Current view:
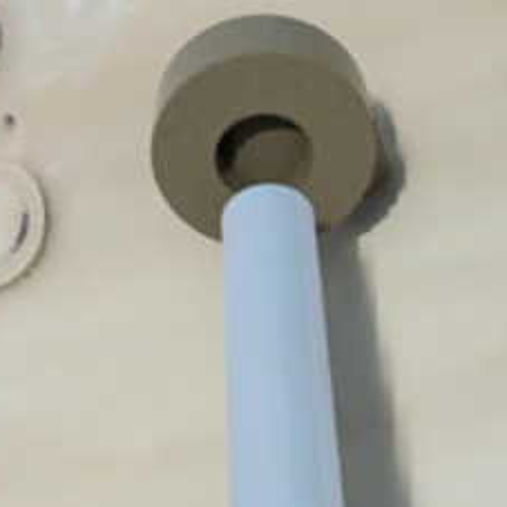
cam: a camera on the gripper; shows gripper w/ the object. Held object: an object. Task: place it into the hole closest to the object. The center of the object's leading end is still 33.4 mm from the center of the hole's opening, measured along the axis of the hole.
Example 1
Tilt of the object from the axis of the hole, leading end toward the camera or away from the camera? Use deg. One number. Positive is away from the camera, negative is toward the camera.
-9.1
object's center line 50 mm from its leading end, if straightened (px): (274, 344)
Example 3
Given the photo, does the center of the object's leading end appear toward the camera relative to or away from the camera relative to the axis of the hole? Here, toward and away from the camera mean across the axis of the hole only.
toward
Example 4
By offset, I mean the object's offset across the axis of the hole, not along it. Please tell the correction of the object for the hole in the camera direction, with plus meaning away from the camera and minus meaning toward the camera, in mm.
+2.8 mm
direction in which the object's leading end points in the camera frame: [-0.04, -0.81, 0.58]
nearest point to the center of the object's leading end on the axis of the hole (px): (267, 226)
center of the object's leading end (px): (267, 217)
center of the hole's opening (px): (264, 158)
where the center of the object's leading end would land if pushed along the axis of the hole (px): (264, 150)
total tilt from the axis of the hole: 9.1 deg
